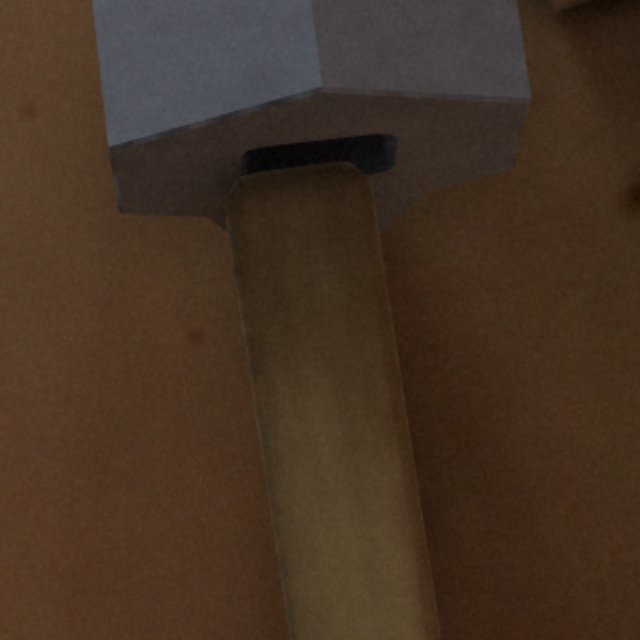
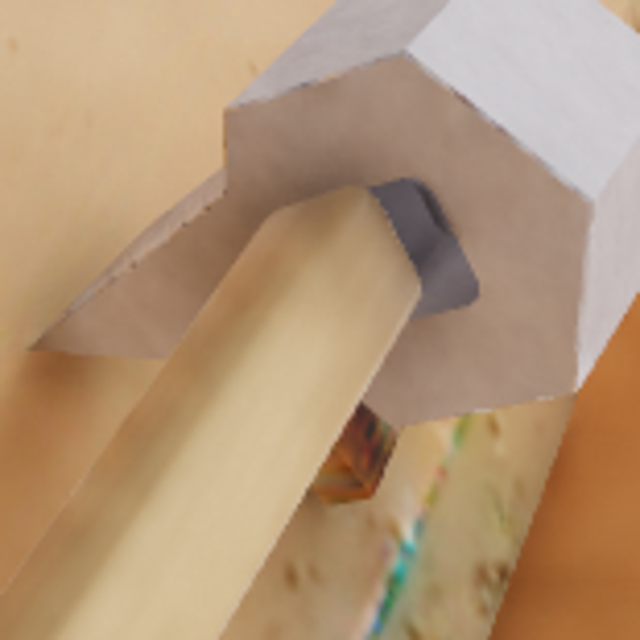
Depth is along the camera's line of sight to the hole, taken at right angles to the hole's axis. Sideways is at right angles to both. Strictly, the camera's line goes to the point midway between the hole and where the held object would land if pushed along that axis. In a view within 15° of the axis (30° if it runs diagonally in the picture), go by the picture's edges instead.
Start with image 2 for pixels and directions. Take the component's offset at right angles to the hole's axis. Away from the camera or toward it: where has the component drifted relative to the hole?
Away from it
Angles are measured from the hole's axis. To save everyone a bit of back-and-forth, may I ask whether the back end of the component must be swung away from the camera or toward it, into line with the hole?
Away
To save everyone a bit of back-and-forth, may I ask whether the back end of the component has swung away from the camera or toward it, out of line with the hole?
Toward
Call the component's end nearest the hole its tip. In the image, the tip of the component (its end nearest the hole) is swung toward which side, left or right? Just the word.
left
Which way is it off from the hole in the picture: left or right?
Left
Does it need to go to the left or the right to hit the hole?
right
